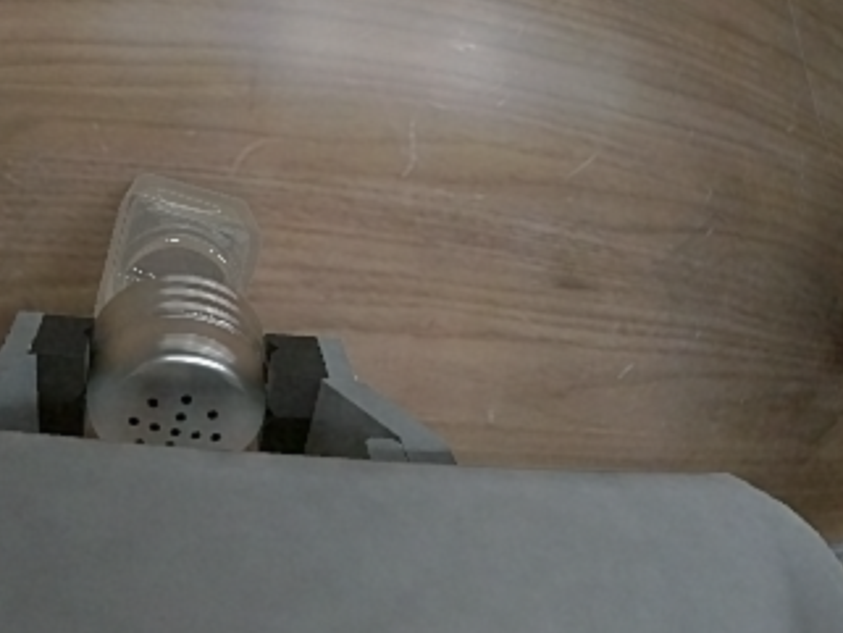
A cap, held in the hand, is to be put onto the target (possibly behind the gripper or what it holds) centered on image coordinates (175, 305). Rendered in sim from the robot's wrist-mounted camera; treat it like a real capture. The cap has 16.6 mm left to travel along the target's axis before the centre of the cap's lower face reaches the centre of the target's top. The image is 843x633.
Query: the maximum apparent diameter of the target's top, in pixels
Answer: 142

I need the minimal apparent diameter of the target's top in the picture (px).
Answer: 137

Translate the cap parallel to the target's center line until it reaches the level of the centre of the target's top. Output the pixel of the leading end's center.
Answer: [179, 322]

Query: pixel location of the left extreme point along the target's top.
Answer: [103, 304]

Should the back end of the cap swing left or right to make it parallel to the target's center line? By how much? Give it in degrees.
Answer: 0.2 deg right

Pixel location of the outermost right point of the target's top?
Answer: [246, 307]

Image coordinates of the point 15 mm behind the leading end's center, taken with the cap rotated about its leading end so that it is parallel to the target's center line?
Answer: [177, 372]

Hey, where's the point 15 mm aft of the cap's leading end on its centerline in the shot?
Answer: [176, 400]

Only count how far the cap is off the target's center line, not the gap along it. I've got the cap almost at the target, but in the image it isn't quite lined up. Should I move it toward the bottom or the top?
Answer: top

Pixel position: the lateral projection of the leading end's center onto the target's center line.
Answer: [173, 327]

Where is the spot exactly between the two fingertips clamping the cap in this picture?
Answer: [177, 352]

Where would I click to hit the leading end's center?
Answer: [178, 345]

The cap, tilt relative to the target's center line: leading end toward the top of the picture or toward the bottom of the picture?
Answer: up

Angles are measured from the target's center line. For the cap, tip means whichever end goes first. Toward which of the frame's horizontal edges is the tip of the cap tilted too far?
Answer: Toward the top edge

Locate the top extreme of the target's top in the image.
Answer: [175, 234]
